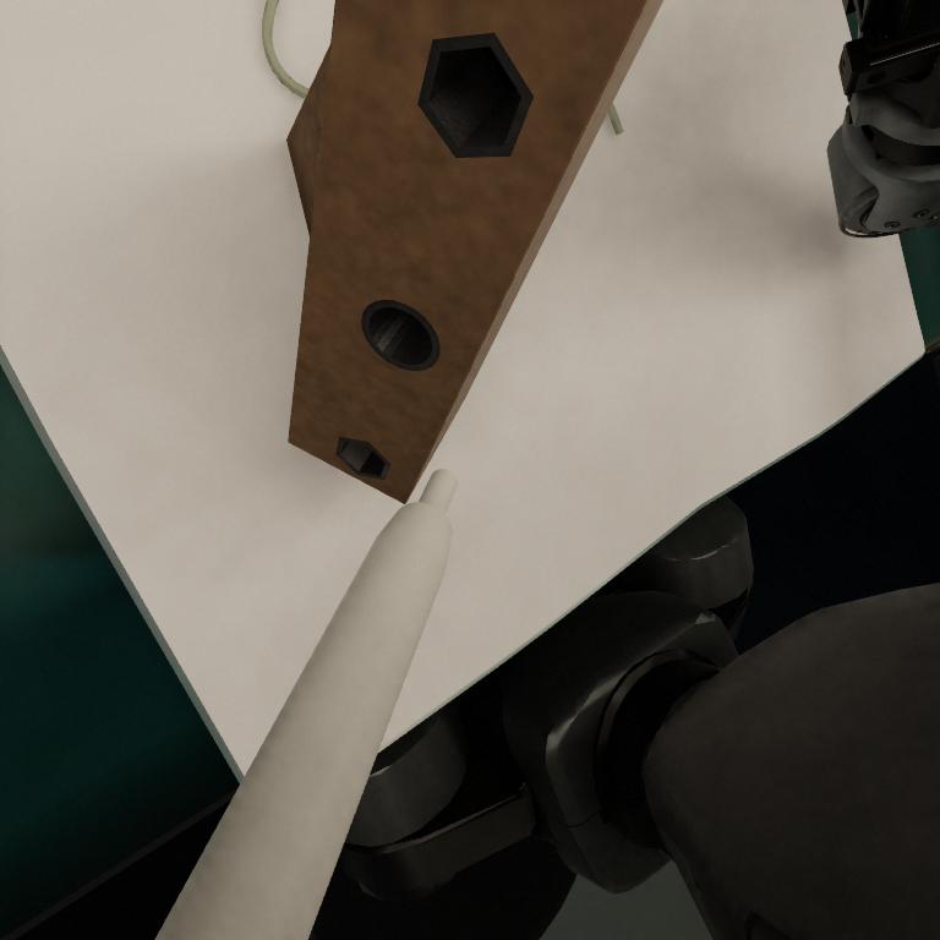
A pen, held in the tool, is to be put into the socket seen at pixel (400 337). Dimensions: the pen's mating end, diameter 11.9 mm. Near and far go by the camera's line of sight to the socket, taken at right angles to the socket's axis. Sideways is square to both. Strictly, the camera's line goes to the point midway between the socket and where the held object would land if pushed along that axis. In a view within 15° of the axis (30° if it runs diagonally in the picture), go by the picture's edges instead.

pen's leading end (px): (444, 480)
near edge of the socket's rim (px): (411, 314)
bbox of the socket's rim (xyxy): [368, 307, 432, 364]
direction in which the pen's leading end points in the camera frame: [0.22, -0.53, 0.82]
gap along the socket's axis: 25.0 mm
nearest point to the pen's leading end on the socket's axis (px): (340, 421)
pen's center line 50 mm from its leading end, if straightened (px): (301, 750)
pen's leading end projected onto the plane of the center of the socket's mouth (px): (491, 391)
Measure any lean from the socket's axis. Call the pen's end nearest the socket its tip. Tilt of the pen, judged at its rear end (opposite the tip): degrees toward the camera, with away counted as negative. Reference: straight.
21°
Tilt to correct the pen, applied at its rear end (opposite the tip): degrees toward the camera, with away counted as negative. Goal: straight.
-21°
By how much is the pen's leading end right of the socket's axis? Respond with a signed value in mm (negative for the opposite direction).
21.7
